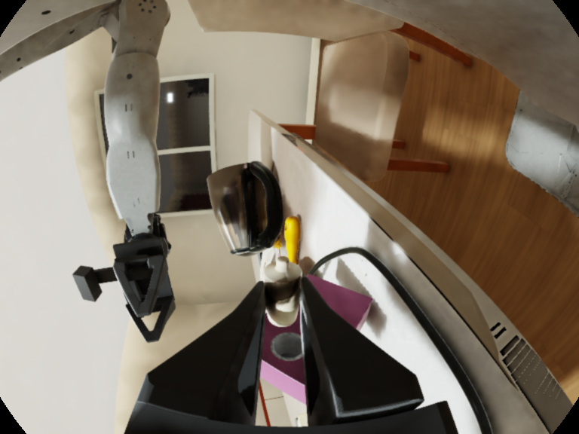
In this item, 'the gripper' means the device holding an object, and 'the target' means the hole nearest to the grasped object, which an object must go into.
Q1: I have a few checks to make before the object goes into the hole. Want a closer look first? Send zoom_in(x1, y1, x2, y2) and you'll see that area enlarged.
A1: zoom_in(180, 250, 350, 420)
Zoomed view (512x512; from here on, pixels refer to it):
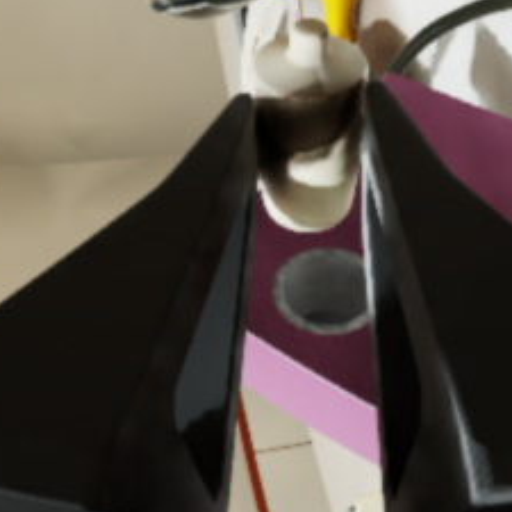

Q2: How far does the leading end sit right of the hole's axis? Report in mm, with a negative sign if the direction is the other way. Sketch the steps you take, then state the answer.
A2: Leading end at [307, 202], hole at [328, 289]
Gap along the axis ≈ 30.4 mm
Pushed straight in, it lands at [306, 296]
Its miss has a component of 21.6 px left
Scale that way ≈ 4.78 px/mm
Offset = 21.6 / 4.78 = 4.5 mm
Final answer: -4.5

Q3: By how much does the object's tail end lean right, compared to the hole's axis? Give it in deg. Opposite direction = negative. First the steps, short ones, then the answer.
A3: Leading end at [307, 202]
30 mm back along its center line: [309, 73]
If it were straight, that would be at [309, 73]
The difference has a component of 0.3 px left
At about 6.41 px/mm, that's 0.3 / 6.41 = 0.0 mm
Its tail end leans asin(0.0 / 30) = 0° that way
Final answer: 0

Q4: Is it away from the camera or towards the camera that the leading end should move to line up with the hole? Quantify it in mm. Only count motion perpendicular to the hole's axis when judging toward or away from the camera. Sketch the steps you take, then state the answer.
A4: Leading end at [307, 202], hole at [328, 289]
Gap along the axis ≈ 30.4 mm
Pushed straight in, it lands at [306, 296]
Its miss has a component of 7.4 px towards the camera
Scale that way ≈ 3.71 px/mm
Offset = 7.4 / 3.71 = 2.0 mm
Final answer: Away, 2.0 mm
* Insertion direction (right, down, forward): [-0.03, 0.92, 0.39]
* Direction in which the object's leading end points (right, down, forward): [-0.03, 0.92, 0.39]
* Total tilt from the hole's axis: 0°
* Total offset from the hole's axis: 4.9 mm
